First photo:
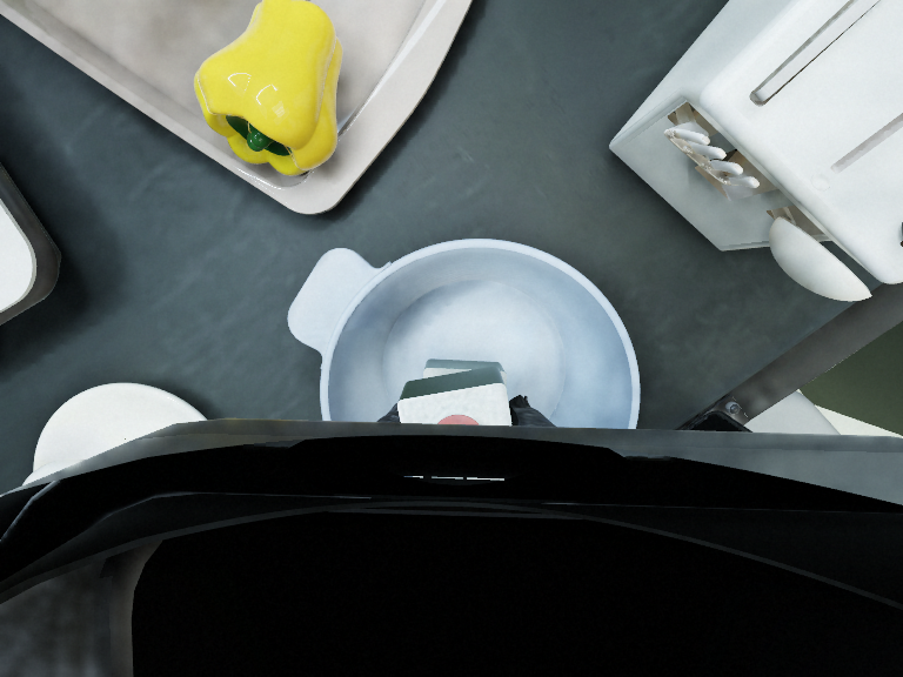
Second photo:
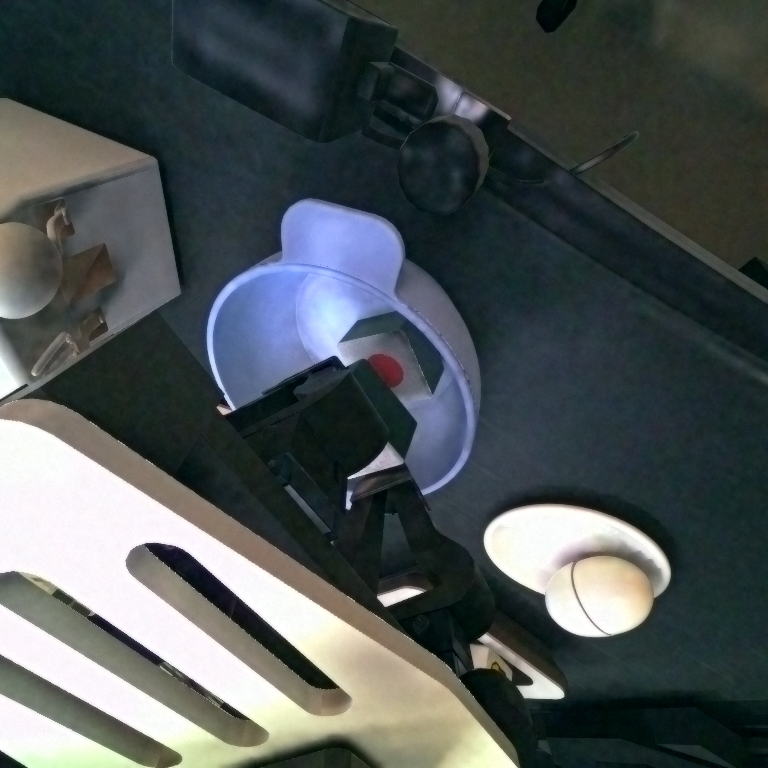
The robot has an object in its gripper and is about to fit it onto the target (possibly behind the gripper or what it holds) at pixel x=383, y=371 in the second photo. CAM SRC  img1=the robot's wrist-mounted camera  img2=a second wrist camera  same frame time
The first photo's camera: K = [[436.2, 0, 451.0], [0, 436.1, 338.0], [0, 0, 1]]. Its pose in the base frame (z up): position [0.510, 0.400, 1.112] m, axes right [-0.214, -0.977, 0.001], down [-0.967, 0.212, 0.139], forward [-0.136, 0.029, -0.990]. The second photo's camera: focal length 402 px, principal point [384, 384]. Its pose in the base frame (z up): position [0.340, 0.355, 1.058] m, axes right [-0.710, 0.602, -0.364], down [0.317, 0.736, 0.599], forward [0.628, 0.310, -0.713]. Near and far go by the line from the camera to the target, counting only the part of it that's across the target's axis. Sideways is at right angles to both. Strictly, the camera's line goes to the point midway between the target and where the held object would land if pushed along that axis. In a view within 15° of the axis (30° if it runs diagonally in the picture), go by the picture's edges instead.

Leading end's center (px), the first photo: [459, 415]
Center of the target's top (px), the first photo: [463, 409]
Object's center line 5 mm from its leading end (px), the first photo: [459, 420]
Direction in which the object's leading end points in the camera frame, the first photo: [0.01, -0.21, 0.98]
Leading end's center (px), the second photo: [361, 405]
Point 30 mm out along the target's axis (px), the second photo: [356, 415]
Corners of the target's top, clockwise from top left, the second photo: [334, 344], [402, 329], [433, 399], [368, 406]
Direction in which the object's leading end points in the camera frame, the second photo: [0.30, -0.60, 0.75]
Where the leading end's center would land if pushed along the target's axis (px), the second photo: [379, 377]
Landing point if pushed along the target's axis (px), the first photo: [458, 401]
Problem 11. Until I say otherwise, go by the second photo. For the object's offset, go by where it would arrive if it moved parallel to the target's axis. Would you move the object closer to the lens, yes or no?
Yes
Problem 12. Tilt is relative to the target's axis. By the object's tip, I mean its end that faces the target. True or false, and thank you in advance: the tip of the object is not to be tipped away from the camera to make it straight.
True
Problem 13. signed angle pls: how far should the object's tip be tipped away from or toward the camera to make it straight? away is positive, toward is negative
-2.9°
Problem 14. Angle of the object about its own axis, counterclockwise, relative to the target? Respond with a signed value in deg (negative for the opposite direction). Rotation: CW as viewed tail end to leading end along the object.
13.0
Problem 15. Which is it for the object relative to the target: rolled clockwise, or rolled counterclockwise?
Counterclockwise
